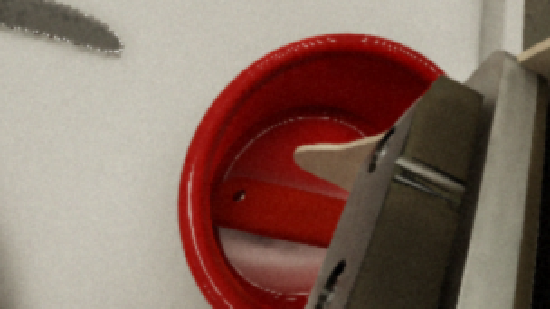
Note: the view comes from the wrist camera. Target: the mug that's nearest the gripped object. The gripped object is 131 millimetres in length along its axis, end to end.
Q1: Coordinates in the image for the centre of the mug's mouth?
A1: (353, 175)
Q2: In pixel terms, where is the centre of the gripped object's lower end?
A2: (335, 182)
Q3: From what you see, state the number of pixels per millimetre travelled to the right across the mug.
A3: 3.3
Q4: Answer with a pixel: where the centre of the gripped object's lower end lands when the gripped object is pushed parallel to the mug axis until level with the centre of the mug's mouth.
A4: (332, 183)
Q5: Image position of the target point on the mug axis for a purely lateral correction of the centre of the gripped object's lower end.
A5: (356, 173)
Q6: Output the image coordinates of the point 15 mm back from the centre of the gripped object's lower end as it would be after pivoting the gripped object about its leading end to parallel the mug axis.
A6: (347, 174)
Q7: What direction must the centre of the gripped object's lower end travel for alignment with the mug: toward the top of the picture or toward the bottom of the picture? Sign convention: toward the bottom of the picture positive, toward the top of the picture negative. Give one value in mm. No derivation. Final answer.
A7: -2.7
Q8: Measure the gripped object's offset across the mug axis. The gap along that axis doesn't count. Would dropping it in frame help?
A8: No
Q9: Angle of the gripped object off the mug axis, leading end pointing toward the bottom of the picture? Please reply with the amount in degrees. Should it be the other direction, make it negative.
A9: -2
